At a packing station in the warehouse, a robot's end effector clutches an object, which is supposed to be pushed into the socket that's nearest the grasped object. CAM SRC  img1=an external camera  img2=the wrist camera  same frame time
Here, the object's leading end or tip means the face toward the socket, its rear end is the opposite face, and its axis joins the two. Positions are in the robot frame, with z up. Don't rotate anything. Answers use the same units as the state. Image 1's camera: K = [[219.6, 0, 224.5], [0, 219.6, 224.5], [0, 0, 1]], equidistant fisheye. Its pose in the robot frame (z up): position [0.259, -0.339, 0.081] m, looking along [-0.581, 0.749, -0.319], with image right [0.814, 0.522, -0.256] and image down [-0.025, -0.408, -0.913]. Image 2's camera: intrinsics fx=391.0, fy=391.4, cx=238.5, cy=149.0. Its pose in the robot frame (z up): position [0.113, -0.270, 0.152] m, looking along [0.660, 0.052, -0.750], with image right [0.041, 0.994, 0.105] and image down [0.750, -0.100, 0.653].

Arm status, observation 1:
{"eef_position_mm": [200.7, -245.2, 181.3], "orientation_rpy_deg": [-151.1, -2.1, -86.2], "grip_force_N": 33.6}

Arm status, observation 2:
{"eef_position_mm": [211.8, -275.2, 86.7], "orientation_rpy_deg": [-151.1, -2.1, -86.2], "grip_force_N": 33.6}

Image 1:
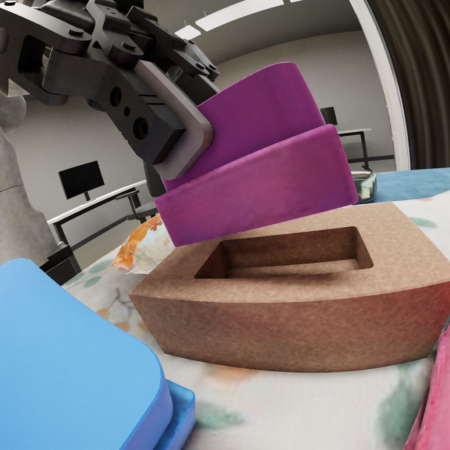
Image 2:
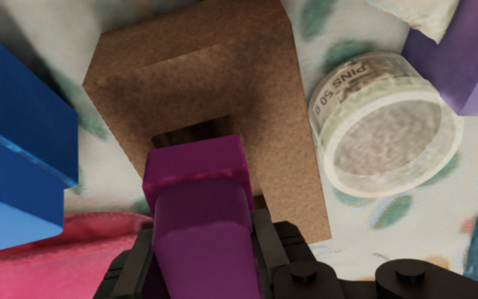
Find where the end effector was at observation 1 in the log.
[200.7, -245.2, 181.3]
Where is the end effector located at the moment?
[211.8, -275.2, 86.7]
